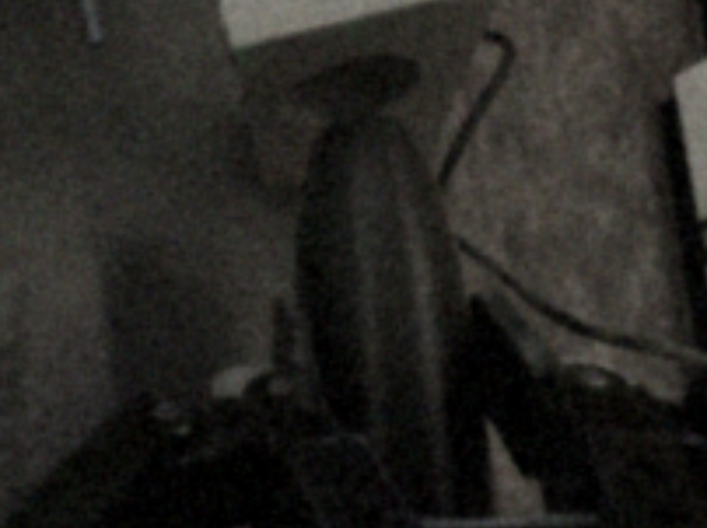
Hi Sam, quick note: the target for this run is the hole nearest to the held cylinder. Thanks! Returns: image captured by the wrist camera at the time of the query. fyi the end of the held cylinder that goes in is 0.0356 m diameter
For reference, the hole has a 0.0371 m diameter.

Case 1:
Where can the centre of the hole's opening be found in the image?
(350, 93)
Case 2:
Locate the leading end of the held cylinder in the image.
(362, 135)
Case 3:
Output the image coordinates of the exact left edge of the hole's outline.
(280, 115)
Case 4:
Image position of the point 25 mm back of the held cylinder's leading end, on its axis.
(372, 230)
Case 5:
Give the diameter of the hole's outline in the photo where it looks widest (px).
149
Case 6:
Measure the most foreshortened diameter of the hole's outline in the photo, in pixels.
58
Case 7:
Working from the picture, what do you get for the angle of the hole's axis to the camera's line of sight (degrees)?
67
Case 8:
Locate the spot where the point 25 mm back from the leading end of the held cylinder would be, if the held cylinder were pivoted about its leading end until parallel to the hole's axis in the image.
(390, 229)
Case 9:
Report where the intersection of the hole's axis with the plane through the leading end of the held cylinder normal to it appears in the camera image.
(362, 135)
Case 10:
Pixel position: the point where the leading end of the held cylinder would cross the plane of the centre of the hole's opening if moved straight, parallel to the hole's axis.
(350, 93)
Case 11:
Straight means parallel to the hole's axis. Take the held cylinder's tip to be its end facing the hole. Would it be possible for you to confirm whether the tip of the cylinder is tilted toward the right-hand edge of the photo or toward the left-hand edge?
It is tilted toward the right-hand edge.
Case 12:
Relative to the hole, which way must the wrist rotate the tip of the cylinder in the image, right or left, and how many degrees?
Left, 9 degrees
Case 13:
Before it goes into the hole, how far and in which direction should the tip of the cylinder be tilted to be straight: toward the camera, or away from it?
6° toward the camera
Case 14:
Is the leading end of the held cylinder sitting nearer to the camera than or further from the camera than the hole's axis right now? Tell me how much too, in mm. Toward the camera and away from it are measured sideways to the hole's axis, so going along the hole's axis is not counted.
Unclear from this view: somewhere between 2.0 mm nearer and 8.0 mm further. I'd look again from closer, or from another side.
